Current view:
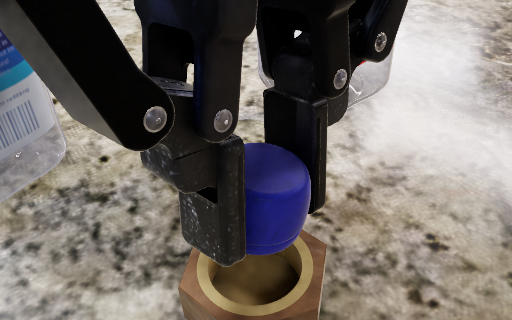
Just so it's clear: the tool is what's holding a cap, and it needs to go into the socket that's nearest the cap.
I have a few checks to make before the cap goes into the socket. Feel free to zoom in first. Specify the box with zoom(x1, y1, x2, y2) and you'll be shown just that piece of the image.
zoom(120, 80, 360, 320)
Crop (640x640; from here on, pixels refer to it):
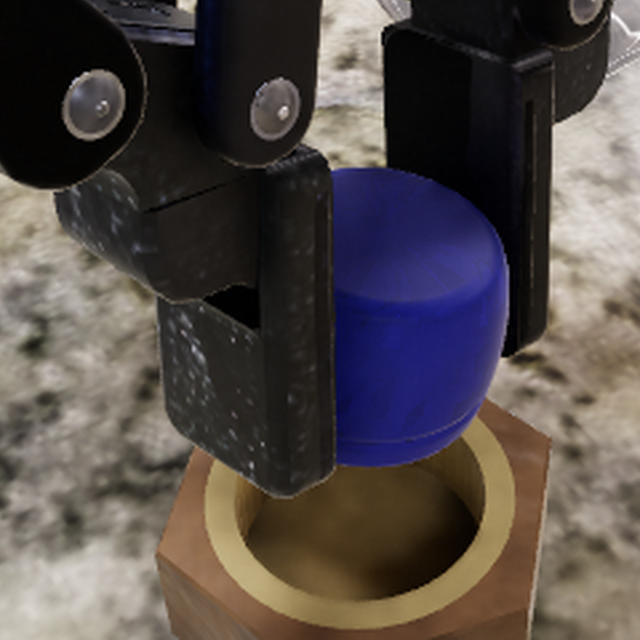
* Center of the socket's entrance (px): [359, 492]
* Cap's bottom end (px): [354, 378]
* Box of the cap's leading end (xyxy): [227, 294, 479, 475]
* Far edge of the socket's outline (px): [354, 396]
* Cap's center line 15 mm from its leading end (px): [371, 282]
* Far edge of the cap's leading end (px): [348, 294]
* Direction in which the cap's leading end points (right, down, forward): [-0.13, 0.79, 0.60]
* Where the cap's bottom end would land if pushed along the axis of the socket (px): [361, 502]
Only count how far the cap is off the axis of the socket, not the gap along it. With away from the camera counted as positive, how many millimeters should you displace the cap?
1.7 mm
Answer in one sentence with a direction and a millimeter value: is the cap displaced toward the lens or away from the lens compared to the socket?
It is displaced 1.7 mm toward the lens.
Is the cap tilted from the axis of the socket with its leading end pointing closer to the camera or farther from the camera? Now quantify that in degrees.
3.8 deg closer
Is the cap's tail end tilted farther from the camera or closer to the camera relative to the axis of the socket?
Farther
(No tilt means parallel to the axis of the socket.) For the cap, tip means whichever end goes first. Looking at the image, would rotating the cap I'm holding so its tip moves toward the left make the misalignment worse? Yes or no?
Yes
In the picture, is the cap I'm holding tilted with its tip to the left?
Yes
